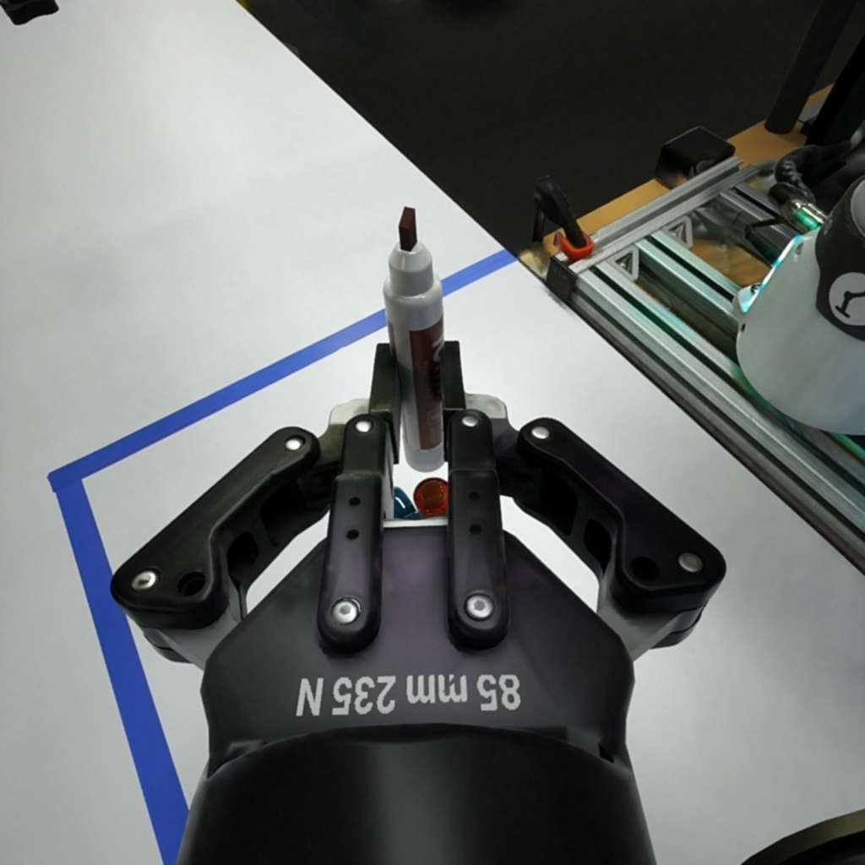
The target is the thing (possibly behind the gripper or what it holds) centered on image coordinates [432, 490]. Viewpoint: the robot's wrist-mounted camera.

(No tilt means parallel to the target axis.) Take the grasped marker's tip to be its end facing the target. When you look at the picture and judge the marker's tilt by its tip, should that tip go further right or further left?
The tip should go further right.
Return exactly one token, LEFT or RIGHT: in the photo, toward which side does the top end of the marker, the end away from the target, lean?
RIGHT
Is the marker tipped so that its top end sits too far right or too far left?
right
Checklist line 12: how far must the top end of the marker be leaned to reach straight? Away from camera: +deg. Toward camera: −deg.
-4°
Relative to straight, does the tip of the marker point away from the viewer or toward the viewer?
toward
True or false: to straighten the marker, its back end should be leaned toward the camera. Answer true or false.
true
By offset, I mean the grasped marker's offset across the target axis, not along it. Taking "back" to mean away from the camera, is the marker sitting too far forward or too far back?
too far back
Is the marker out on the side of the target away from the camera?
Yes
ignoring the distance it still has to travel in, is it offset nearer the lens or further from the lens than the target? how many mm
further from the lens, 8.1 mm
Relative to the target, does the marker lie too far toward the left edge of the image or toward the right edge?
It lies too far toward the left edge.
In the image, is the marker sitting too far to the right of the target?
No
